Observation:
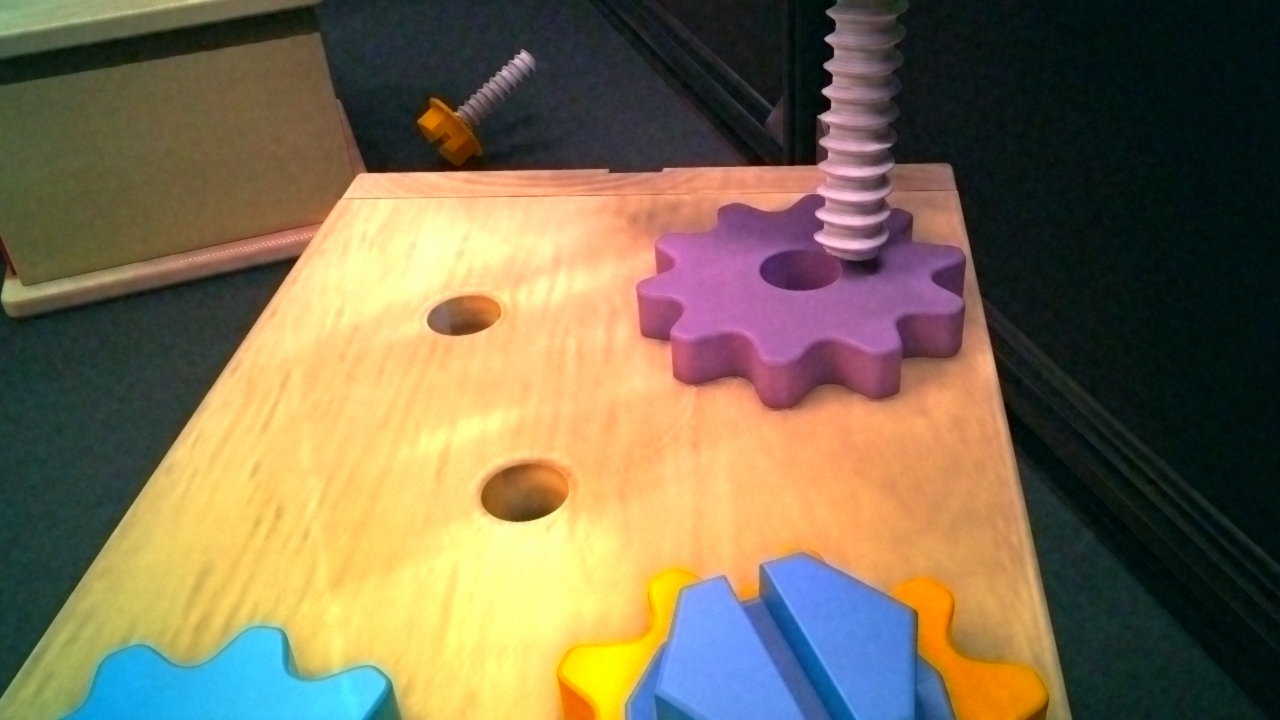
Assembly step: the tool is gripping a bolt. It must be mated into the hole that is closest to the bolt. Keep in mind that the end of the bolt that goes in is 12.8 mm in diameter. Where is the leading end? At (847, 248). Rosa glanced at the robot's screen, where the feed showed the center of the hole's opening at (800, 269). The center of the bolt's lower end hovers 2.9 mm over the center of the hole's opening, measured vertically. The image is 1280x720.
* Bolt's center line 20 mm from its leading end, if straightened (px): (850, 134)
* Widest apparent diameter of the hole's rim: 82 px
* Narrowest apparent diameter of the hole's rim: 41 px
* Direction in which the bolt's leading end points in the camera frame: [0.02, 0.88, 0.48]

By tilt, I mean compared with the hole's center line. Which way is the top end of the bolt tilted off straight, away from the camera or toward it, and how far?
Away from the camera, 6 degrees

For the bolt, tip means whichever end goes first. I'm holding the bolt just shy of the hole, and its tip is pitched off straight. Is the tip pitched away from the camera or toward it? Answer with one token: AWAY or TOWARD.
TOWARD

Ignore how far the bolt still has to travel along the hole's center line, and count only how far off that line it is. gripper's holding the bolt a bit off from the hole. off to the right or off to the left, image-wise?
to the right

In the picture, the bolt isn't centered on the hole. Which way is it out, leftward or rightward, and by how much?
Rightward, 7 mm
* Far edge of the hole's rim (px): (801, 248)
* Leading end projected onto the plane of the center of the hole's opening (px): (846, 263)

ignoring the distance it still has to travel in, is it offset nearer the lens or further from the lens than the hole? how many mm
further from the lens, 2 mm
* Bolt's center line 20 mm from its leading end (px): (855, 129)
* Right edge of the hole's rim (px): (842, 269)
